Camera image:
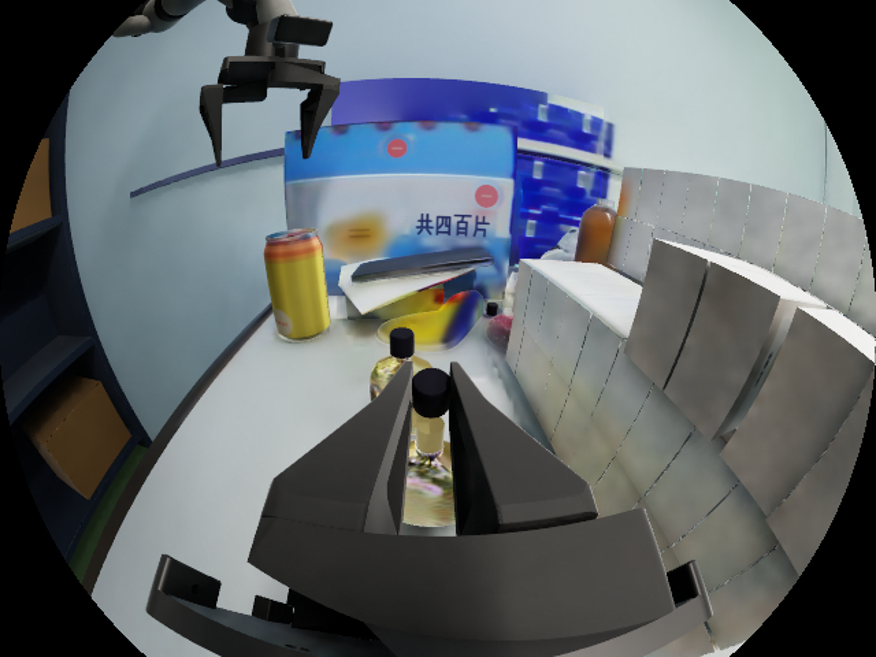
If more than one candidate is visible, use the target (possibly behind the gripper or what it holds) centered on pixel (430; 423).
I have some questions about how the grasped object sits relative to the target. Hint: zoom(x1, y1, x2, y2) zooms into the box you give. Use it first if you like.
zoom(350, 350, 490, 490)
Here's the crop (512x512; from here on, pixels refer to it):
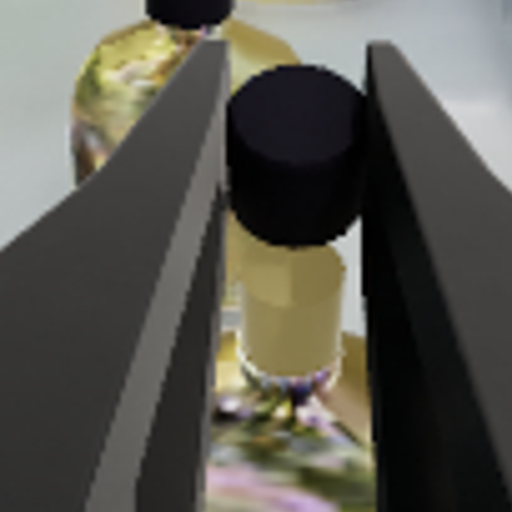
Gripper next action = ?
Tilt the grasped object's upper end 12 degrees further from the camera, pivoting on its bottom. Shift the grasped object 6 mm nearer to the camera. Then push it straight on.
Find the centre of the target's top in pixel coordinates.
(292, 268)
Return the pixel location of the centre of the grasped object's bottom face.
(296, 194)
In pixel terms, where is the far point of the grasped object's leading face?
(297, 140)
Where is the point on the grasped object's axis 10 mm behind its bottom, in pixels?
(297, 136)
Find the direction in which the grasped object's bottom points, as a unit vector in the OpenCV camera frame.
[-0.03, 0.77, 0.64]
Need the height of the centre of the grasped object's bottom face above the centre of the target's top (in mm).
5 mm
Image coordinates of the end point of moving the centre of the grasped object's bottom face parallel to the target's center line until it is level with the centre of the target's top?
(295, 229)
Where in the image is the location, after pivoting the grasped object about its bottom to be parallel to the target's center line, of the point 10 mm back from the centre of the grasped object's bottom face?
(298, 122)
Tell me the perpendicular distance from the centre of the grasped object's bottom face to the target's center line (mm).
6 mm
